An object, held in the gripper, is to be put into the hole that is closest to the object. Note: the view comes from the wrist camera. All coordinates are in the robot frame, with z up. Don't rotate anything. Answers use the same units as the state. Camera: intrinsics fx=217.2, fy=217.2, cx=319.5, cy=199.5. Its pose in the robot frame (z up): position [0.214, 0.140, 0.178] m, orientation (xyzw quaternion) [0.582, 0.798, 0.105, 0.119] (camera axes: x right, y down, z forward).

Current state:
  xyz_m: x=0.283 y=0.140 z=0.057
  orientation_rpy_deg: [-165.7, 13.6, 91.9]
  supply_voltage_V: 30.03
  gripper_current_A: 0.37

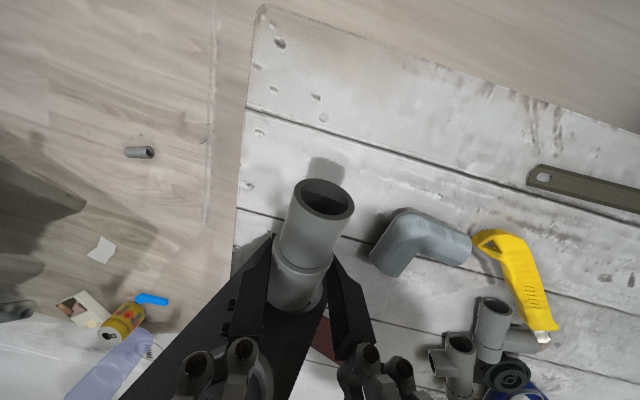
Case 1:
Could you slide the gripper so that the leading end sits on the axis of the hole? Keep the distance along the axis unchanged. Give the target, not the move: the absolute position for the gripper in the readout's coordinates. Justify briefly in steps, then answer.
Now at x=0.283 y=0.140 z=0.057
Move by x=-0.002 y=0.003 z=-0.005
x: 0.283 - 0.002 = 0.281
y: 0.140 + 0.003 = 0.143
z: 0.057 - 0.005 = 0.052
=> x=0.281 y=0.143 z=0.052
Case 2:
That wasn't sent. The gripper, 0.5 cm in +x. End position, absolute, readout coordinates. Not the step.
x=0.288 y=0.140 z=0.057
